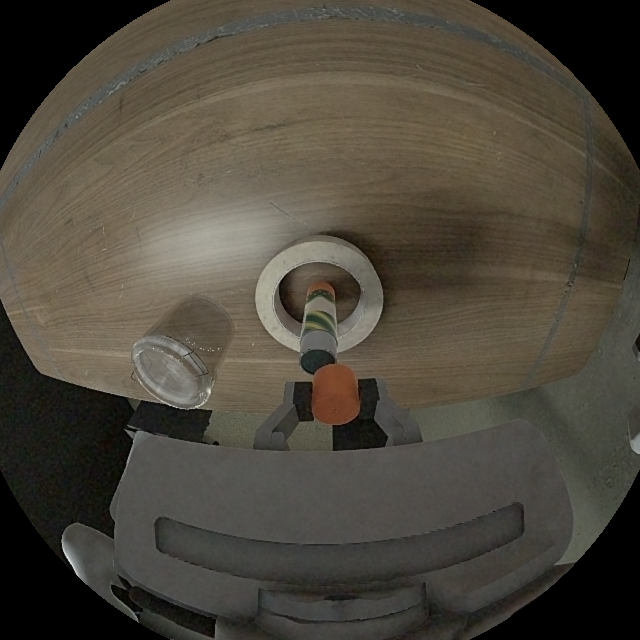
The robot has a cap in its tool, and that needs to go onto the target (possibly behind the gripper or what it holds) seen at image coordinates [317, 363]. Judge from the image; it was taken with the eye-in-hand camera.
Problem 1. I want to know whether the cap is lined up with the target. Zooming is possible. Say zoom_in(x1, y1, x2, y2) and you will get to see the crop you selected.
zoom_in(270, 300, 400, 430)
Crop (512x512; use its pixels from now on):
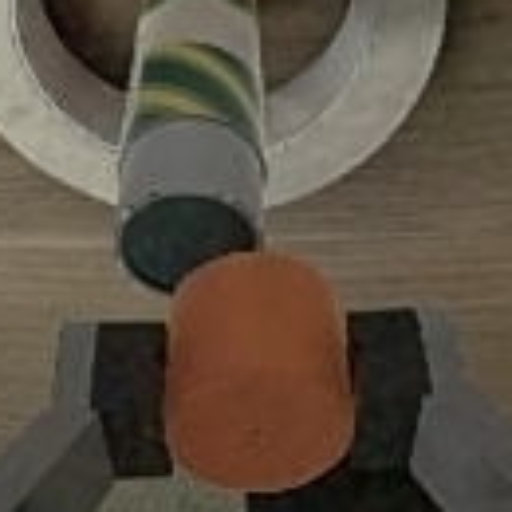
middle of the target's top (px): [188, 248]
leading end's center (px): [253, 319]
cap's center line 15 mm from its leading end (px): [256, 388]
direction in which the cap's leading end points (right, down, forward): [0.02, -0.45, 0.89]
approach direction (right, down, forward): [0.02, -0.53, 0.85]
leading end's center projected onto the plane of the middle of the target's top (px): [251, 269]
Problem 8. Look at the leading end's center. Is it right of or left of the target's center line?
right
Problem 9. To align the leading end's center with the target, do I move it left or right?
left
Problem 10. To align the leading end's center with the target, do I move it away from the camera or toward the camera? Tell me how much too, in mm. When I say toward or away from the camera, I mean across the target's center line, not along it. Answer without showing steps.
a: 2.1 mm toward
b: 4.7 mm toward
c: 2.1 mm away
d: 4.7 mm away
b
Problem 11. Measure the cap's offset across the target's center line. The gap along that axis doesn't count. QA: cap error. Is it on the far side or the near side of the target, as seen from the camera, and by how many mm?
Far side, 4.7 mm
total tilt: 5°
